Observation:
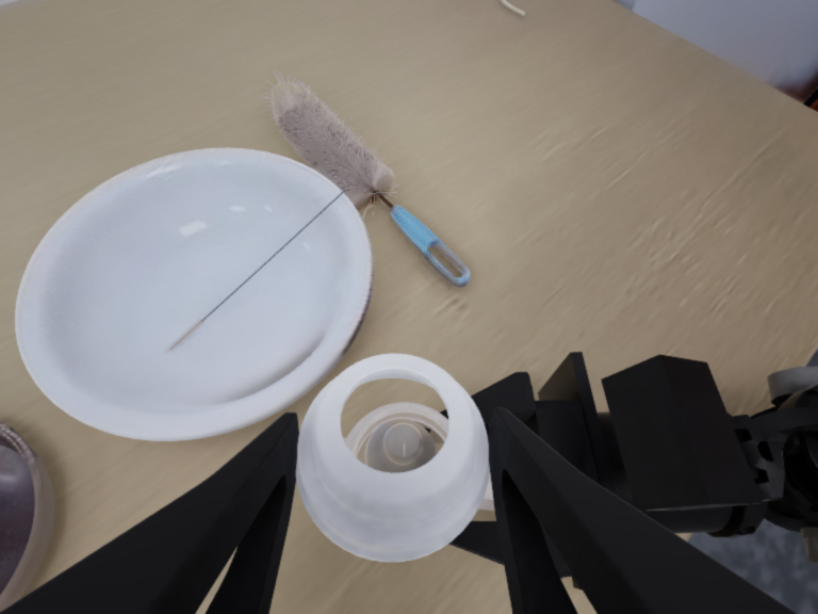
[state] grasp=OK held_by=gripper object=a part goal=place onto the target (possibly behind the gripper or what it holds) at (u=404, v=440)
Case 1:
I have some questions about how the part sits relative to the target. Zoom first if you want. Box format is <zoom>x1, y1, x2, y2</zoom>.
<zoom>190, 254, 550, 614</zoom>
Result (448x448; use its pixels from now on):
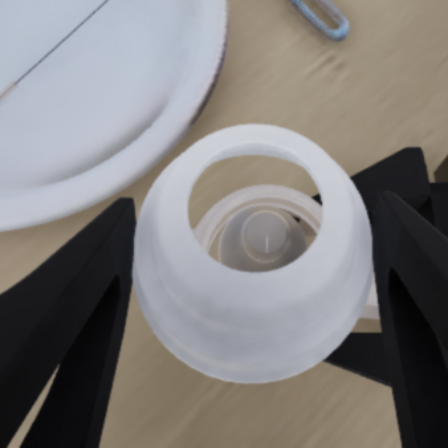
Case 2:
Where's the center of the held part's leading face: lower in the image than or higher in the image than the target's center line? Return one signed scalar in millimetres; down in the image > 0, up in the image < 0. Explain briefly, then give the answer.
Lower end at (253, 248), target at (266, 231)
Gap along the axis ≈ 10.4 mm
Pushed straight on, it lands at (252, 256)
Its miss has a component of 24.7 px down in the image
Scale that way ≈ 4.35 px/mm
Offset = 24.7 / 4.35 = 5.7 mm
=> 5.7
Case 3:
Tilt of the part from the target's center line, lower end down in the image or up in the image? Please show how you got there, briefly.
Lower end at (253, 248)
20 mm back along its center line: (255, 210)
If it were straight, that would be at (255, 228)
The difference has a component of 18.3 px up in the image
At about 5.42 px/mm, that's 18.3 / 5.42 = 3.4 mm
Its rear end leans asin(3.4 / 20) = 10° that way, so its lower end points down in the image
=> down
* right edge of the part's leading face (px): (370, 249)
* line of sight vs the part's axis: 20 degrees
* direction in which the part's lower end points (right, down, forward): [-0.05, 0.62, 0.78]
